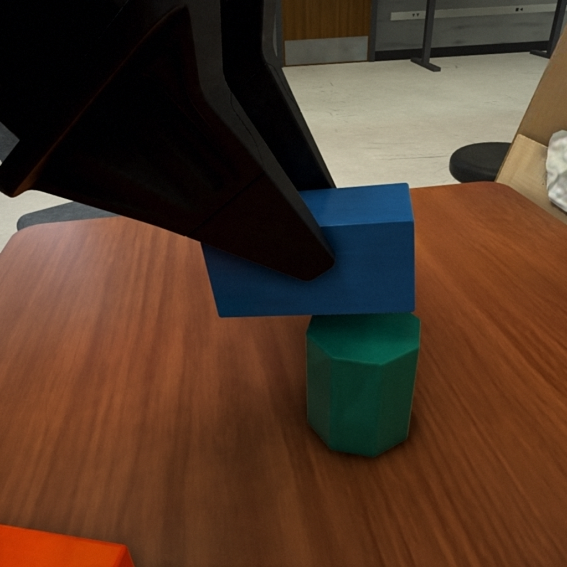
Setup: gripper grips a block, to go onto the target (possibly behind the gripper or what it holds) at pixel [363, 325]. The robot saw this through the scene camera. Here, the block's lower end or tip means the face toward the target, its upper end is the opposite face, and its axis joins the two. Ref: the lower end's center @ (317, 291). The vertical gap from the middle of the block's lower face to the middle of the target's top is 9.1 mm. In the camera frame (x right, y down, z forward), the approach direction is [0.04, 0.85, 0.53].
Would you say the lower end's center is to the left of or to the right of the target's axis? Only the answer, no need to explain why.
left
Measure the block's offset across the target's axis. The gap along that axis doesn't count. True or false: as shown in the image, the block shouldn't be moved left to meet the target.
True
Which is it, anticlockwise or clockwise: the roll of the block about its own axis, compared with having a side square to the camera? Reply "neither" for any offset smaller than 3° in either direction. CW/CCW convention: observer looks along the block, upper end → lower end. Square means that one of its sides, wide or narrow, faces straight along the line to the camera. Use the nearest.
clockwise
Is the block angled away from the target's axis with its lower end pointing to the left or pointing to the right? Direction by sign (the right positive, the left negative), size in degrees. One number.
6
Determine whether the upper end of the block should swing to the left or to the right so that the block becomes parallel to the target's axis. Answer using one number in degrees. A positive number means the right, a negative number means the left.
6
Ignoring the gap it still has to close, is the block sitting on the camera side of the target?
No
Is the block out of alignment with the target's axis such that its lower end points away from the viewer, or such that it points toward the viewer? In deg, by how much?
toward, 1°
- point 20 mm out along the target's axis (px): (366, 271)
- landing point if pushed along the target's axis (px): (317, 314)
